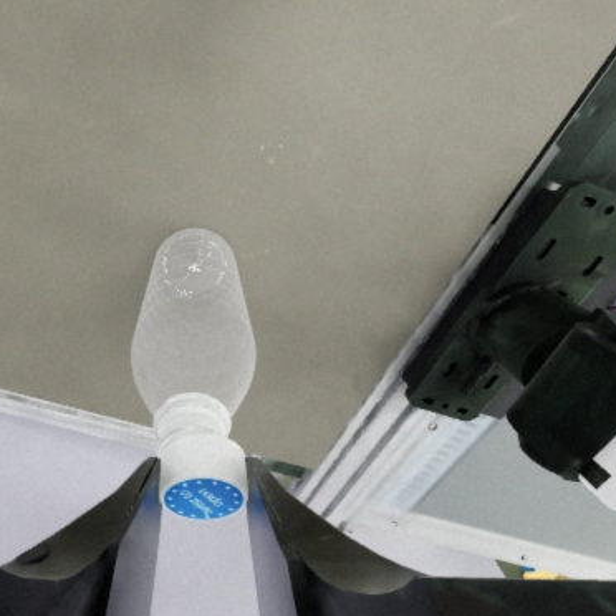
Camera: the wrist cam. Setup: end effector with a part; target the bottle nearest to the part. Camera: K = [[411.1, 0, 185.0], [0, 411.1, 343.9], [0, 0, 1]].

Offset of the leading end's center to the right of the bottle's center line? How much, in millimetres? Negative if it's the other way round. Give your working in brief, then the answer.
Leading end at (203, 459), bottle at (191, 460)
Gap along the axis ≈ 4.7 mm
Pushed straight on, it lands at (202, 450)
Its miss has a component of 11.5 px right
Scale that way ≈ 2.69 px/mm
Offset = 11.5 / 2.69 = 4.3 mm
=> +4.3
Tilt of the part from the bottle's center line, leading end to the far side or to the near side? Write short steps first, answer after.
If it were straight, the part would be seen about 47° from end-on
It's seen about 56° from end-on
Its tail end leans 56 - 47 = 9° to the far side, so its leading end points to the near side
=> near side
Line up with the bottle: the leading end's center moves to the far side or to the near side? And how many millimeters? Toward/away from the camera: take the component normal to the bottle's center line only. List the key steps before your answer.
Leading end at (203, 459), bottle at (191, 460)
Gap along the axis ≈ 4.7 mm
Pushed straight on, it lands at (202, 450)
Its miss has a component of 10.5 px to the near side
Scale that way ≈ 1.93 px/mm
Offset = 10.5 / 1.93 = 5.4 mm
=> 5.4 mm to the far side
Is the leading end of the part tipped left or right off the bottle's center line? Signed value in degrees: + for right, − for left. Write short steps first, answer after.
Leading end at (203, 459)
10 mm back along its center line: (203, 485)
If it were straight, that would be at (203, 482)
The difference has a component of 0.1 px right
At about 2.96 px/mm, that's 0.1 / 2.96 = 0.0 mm
Its tail end leans asin(0.0 / 10) = 0° that way
=> 0
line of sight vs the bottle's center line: 47 degrees
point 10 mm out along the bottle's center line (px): (190, 482)
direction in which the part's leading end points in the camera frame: [0.02, -0.65, 0.76]
